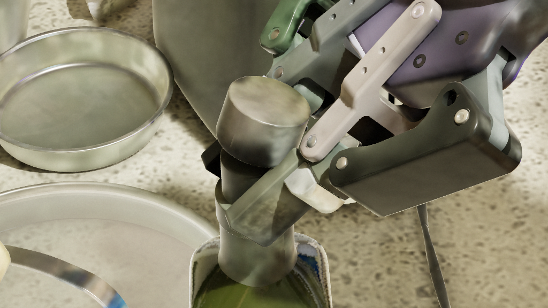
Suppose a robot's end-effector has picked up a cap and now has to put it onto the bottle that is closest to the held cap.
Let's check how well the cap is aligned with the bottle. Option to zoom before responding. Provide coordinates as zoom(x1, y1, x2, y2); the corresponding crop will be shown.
zoom(170, 80, 320, 230)
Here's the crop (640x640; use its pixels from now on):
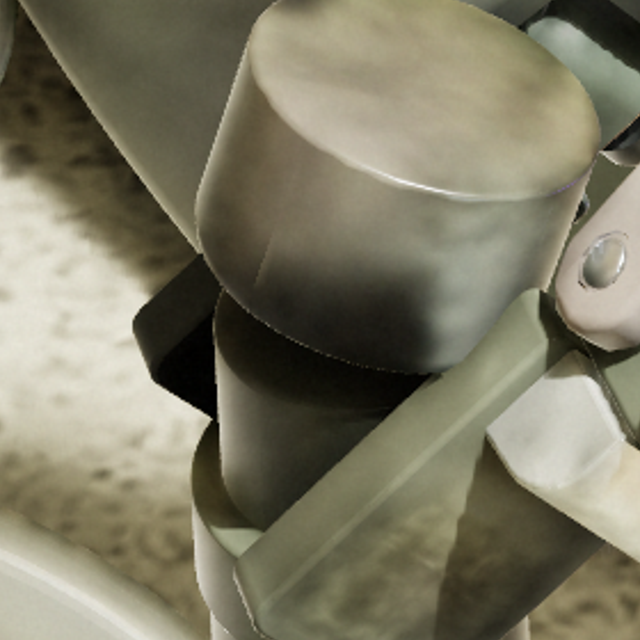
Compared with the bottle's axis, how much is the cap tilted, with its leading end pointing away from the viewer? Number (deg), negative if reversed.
-6
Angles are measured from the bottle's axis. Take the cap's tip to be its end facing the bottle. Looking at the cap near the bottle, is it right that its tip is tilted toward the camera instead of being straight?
Yes
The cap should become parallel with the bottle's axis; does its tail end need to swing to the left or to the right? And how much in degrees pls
Left, 18 degrees
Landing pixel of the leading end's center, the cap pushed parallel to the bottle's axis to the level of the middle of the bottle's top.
[364, 317]
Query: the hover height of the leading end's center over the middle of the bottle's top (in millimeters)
5.7 mm
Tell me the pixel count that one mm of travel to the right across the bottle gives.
11.8
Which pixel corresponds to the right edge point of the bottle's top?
[506, 308]
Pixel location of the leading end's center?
[363, 267]
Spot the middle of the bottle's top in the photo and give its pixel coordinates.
[358, 313]
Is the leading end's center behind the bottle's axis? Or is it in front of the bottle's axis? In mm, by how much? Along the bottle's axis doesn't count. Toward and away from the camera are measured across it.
In front, 0.6 mm
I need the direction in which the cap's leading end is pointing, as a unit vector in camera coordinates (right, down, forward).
[-0.29, 0.78, 0.55]
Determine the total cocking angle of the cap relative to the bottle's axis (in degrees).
19 degrees
